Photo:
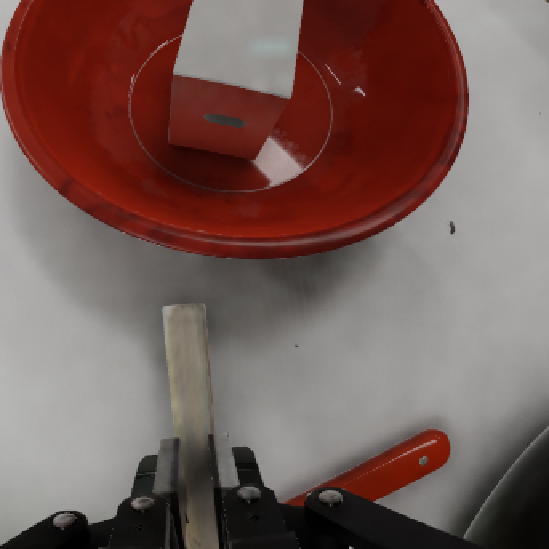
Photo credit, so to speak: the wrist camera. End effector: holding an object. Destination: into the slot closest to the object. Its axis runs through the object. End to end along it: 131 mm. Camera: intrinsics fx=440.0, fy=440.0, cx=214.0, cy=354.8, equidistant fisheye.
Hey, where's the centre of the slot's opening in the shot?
(225, 120)
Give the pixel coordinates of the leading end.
(183, 304)
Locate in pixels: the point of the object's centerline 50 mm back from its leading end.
(197, 458)
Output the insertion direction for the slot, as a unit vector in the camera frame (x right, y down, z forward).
[0.16, -0.99, -0.02]
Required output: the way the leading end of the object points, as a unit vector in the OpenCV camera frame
[-0.09, -1.00, -0.04]
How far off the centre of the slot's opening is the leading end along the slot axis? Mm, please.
65.7 mm
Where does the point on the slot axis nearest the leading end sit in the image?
(191, 305)
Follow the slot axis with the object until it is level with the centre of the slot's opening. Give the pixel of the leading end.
(217, 121)
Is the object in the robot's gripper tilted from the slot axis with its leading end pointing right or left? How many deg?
Left, 14 degrees
